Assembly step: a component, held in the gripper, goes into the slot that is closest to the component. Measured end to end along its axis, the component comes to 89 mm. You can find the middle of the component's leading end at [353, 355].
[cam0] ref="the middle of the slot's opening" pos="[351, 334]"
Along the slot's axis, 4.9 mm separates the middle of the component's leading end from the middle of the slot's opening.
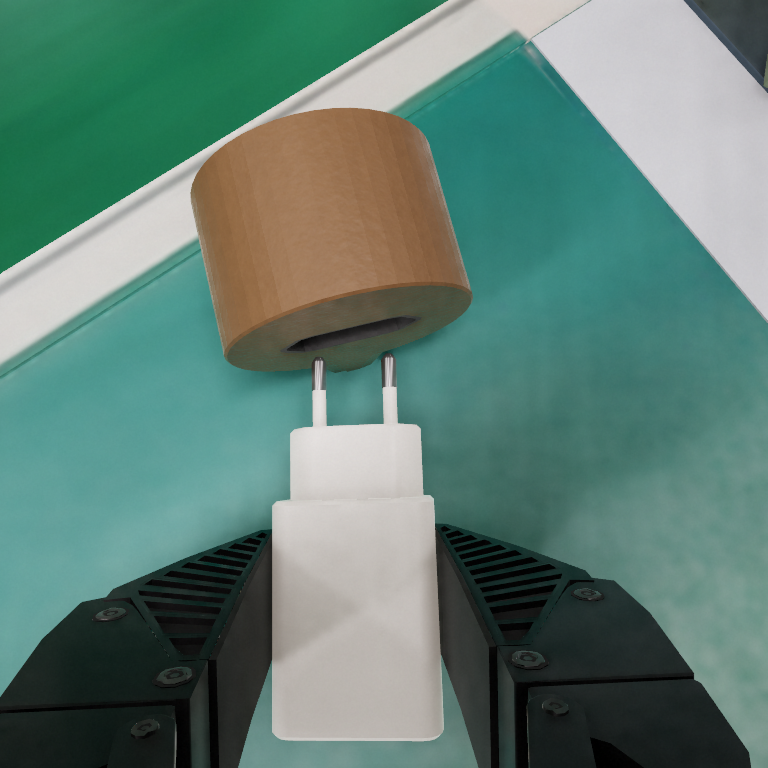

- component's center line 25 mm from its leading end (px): [355, 450]
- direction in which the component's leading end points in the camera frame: [-0.03, -0.99, 0.17]
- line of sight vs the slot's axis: 76°
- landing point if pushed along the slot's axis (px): [349, 338]

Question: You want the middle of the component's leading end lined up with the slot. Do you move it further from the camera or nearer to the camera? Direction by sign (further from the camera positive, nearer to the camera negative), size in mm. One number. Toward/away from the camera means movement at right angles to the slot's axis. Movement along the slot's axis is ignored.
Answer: -2.9

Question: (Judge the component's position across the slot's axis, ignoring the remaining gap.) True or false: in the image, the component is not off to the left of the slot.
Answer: False

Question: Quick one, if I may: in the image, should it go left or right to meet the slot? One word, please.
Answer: right

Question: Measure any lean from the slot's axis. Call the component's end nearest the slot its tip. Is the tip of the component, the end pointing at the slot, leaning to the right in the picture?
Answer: Yes

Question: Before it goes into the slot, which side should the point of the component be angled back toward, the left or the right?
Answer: It should be angled back toward the left.
